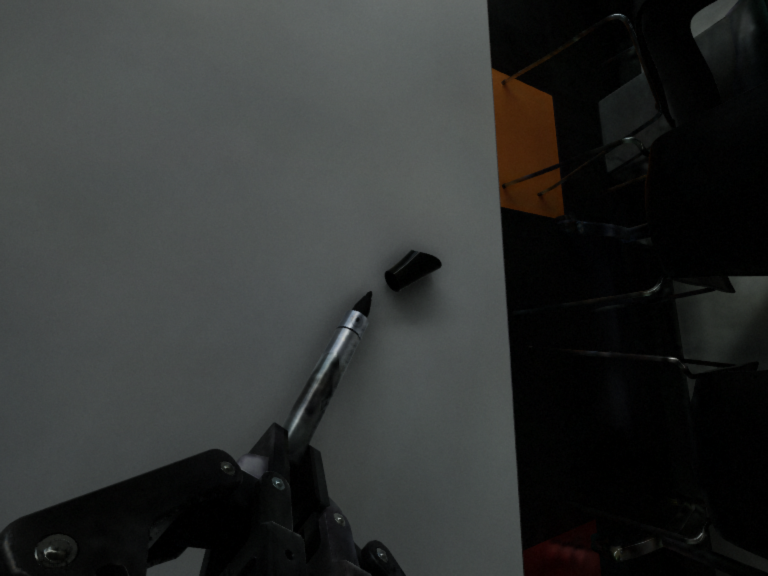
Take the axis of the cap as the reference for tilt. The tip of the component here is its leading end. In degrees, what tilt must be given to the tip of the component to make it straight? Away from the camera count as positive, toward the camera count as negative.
-17°
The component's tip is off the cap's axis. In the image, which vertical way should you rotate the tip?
Down
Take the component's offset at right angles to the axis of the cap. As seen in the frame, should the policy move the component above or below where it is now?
Below
